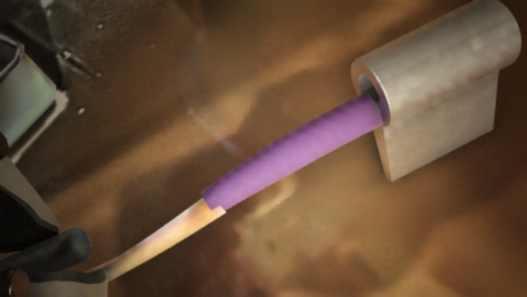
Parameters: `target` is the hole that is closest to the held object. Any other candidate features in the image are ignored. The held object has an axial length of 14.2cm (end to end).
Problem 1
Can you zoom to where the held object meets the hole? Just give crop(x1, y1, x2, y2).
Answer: crop(260, 0, 460, 200)
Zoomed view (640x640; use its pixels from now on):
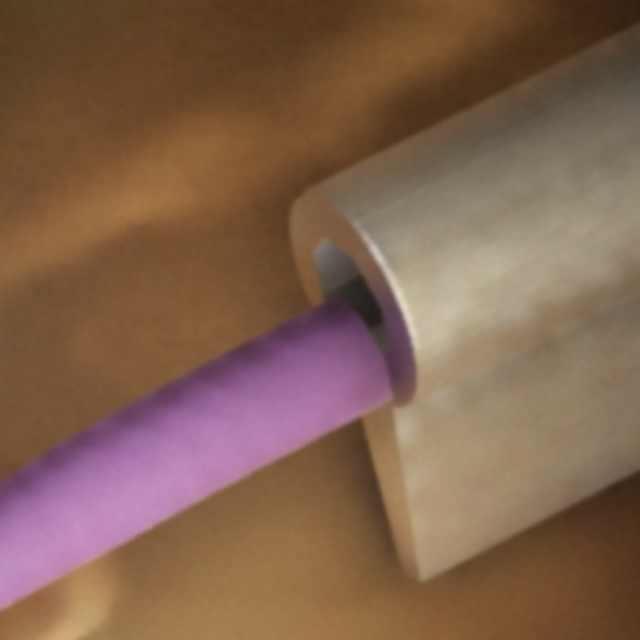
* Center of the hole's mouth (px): (350, 302)
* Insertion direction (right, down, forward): [0.89, -0.45, 0.04]
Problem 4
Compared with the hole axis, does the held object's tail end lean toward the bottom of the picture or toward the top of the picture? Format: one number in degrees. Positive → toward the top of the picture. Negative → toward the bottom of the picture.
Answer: -1
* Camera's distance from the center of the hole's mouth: 13.8 cm
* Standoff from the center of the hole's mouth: 0.7 mm
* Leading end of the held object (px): (359, 350)
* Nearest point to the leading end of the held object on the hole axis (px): (344, 305)
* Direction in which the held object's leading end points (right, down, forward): [0.89, -0.46, 0.03]
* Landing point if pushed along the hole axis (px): (365, 348)
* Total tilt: 1°
